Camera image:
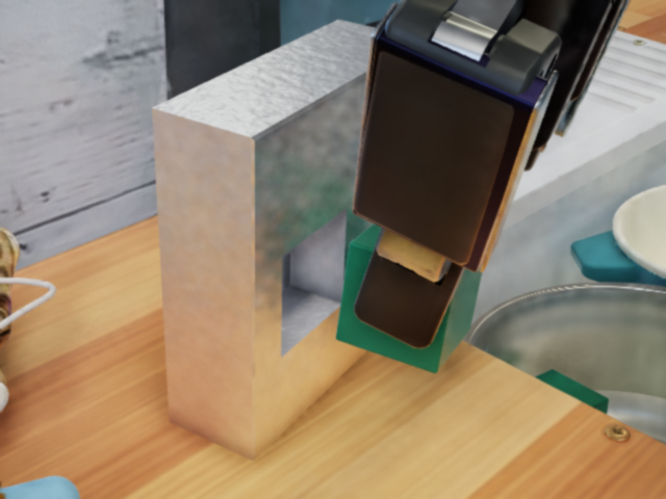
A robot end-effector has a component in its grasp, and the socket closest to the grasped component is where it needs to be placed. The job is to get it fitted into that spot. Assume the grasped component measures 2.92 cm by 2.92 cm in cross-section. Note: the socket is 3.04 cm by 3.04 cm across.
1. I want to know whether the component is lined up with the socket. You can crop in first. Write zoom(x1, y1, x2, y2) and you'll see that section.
zoom(250, 120, 540, 410)
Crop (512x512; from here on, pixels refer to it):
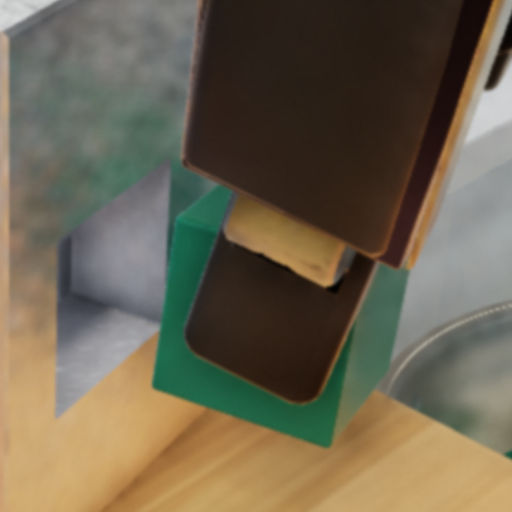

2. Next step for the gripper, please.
Swing the component's back end 6° nearer to the camera, pivoting on its leading end. Turn it 7° anticlockwise, as seen from its back end. Move the component 6.7 mm toward the bottom of the picture and 17.6 mm nearer to the camera. Then slide it straight in.

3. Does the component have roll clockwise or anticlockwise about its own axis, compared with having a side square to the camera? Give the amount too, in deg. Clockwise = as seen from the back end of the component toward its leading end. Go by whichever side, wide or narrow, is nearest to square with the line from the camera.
anticlockwise, 27°

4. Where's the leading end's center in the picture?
(200, 270)

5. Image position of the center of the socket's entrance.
(114, 286)

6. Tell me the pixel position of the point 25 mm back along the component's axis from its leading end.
(351, 318)

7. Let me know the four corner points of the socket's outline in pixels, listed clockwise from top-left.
(57, 241), (171, 156), (162, 326), (55, 420)

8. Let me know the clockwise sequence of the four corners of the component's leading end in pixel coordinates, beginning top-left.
(174, 216), (249, 156), (222, 317), (149, 389)

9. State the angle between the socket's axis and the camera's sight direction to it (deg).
64°

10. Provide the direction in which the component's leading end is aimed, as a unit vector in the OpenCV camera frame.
[-0.90, -0.28, 0.33]

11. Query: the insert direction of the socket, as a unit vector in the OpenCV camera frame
[-0.85, -0.29, 0.44]

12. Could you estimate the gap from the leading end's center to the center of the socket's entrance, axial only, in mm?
4.5 mm

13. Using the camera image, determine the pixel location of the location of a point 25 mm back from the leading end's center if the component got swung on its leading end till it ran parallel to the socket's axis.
(345, 320)

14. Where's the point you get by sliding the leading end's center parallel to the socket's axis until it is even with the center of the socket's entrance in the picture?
(175, 261)

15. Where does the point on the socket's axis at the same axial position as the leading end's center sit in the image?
(139, 296)
